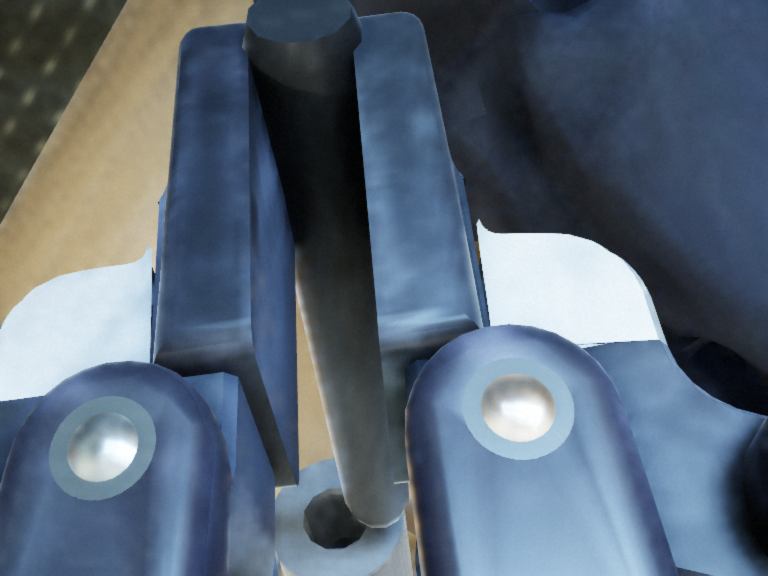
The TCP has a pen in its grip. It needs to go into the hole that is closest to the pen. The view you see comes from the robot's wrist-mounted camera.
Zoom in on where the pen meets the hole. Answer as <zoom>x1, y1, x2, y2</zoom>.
<zoom>210, 286, 500, 576</zoom>
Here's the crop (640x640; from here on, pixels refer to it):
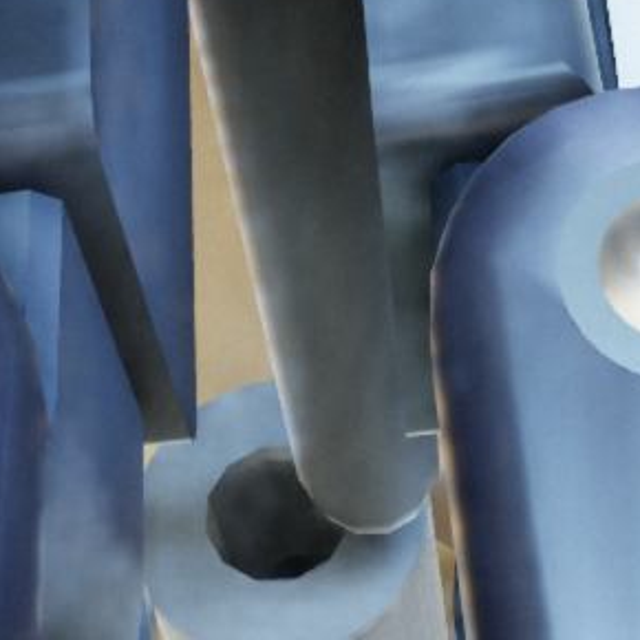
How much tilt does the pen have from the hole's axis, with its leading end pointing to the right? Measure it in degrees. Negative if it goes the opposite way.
-1
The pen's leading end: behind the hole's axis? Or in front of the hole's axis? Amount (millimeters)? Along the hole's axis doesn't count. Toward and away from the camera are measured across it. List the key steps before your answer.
Leading end at (372, 480), hole at (277, 511)
Gap along the axis ≈ 7.7 mm
Pushed straight in, it lands at (380, 523)
Its miss has a component of 38.2 px toward the viewer
Scale that way ≈ 11.42 px/mm
Offset = 38.2 / 11.42 = 3.3 mm
Answer: 3.3 mm in front
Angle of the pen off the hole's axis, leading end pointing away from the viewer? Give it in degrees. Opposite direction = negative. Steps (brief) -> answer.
Leading end at (372, 480)
50 mm back along its center line: (309, 92)
If it were straight, that would be at (296, 84)
The difference has a component of 10.1 px toward the viewer
At about 13.68 px/mm, that's 10.1 / 13.68 = 0.7 mm
Its rear end leans asin(0.7 / 50) = 1° that way, so its leading end points away from the viewer
Answer: 1
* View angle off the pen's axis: 26 degrees
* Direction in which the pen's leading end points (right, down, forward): [0.07, 0.64, 0.76]
